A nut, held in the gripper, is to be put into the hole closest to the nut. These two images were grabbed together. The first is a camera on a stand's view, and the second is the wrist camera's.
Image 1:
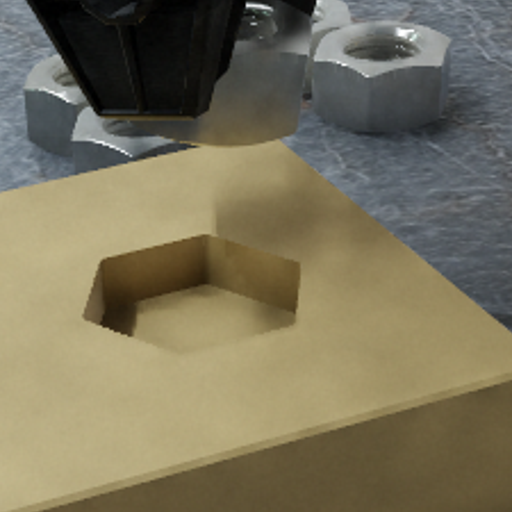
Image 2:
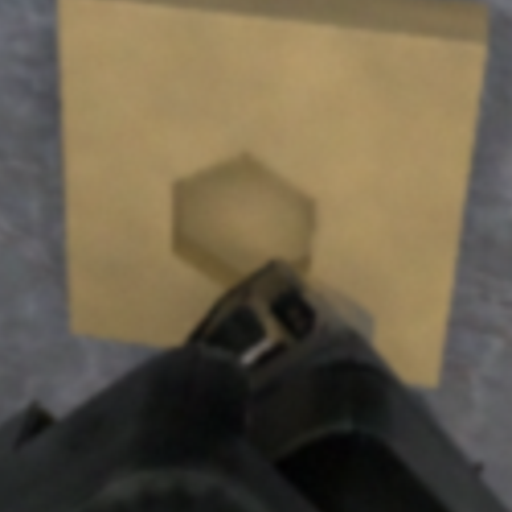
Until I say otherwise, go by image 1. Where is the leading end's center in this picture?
(208, 112)

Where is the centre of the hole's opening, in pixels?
(193, 290)

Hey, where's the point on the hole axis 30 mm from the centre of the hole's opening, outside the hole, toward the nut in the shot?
(185, 66)

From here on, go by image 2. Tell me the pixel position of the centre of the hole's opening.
(242, 227)

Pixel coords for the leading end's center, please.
(307, 331)

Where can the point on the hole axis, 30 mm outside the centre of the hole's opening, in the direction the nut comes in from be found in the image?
(201, 316)

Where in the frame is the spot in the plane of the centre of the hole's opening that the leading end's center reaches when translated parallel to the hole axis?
(321, 282)

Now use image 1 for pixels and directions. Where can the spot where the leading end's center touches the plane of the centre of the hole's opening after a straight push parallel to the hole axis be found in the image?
(211, 223)

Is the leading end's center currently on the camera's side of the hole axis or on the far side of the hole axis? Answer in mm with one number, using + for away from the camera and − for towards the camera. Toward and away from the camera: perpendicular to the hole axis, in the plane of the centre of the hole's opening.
18

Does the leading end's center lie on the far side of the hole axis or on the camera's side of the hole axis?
Far side

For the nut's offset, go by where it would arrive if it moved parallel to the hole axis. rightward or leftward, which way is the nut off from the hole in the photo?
rightward

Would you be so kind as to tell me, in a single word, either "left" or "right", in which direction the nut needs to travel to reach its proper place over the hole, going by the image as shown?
left

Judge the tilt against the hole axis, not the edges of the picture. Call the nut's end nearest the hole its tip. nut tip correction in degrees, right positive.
8

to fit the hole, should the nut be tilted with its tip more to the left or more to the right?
right

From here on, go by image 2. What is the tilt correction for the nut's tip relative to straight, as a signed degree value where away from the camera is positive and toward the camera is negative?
+8°

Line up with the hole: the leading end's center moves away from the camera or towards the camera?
Towards

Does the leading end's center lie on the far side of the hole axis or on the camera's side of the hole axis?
Far side
